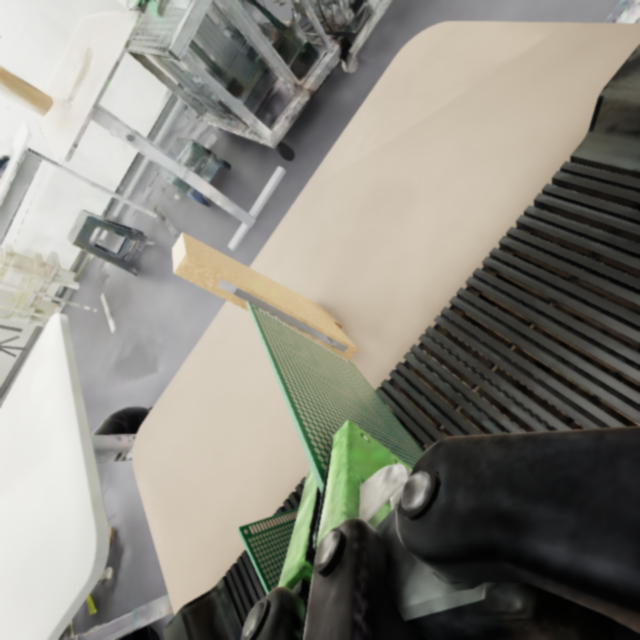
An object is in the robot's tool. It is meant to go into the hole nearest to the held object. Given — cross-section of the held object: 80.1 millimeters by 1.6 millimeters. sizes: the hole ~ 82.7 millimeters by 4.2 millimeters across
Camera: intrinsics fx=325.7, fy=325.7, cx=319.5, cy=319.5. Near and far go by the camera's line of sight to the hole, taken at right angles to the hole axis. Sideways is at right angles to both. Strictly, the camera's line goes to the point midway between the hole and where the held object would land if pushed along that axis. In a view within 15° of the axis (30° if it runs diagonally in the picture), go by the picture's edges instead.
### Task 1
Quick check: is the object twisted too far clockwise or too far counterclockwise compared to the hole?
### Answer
clockwise
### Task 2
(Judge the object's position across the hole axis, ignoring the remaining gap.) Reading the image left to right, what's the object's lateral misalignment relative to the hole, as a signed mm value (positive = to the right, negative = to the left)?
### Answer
+2 mm
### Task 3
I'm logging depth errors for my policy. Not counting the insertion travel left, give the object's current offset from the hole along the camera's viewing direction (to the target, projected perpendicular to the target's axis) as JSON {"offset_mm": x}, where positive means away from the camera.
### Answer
{"offset_mm": -2}
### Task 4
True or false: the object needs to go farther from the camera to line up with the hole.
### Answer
True
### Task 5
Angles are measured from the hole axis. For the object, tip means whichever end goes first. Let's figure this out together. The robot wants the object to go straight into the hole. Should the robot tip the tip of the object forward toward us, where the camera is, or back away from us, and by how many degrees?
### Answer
Forward toward us, 3.7 degrees.
